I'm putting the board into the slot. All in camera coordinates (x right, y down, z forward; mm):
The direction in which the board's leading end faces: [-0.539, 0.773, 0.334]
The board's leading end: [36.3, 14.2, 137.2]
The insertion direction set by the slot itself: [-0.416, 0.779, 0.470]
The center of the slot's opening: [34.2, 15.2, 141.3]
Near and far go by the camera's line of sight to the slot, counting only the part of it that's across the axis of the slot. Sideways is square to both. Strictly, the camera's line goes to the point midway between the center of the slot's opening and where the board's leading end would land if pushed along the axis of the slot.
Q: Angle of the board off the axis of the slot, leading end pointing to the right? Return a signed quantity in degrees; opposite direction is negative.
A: -4

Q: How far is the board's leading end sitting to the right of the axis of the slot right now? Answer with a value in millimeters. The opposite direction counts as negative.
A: 2.2

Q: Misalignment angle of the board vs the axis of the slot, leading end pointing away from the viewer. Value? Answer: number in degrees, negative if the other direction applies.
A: -10

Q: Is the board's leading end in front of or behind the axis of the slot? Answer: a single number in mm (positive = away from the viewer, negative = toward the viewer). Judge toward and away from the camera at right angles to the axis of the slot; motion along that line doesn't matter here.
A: -2.2
